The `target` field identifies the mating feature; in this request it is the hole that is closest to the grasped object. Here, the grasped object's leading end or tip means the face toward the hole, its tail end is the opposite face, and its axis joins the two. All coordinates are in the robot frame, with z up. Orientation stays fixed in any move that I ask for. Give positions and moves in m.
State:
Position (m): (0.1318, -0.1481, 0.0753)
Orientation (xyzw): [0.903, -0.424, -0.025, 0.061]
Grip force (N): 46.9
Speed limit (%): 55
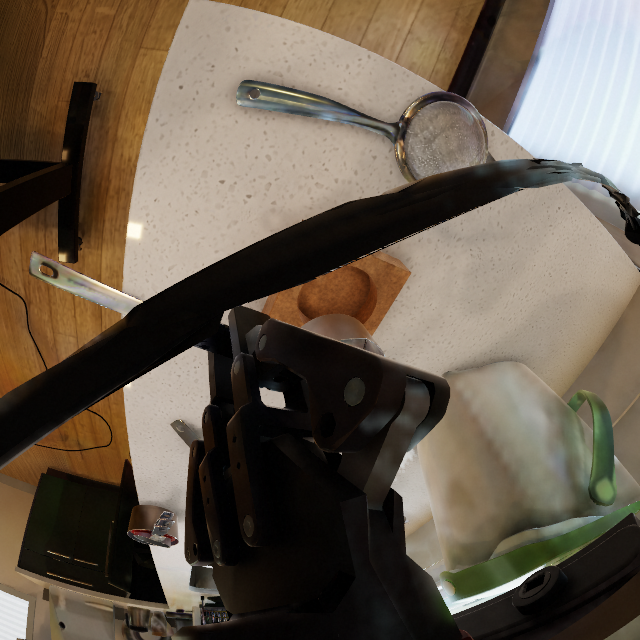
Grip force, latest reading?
46.9 N
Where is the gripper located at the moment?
(0.1318, -0.1481, 0.0753)
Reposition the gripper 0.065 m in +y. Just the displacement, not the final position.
(0.0000, 0.0650, 0.0000)
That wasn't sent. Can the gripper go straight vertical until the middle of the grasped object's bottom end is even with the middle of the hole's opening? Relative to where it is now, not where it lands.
(0.0000, 0.0000, -0.0321)
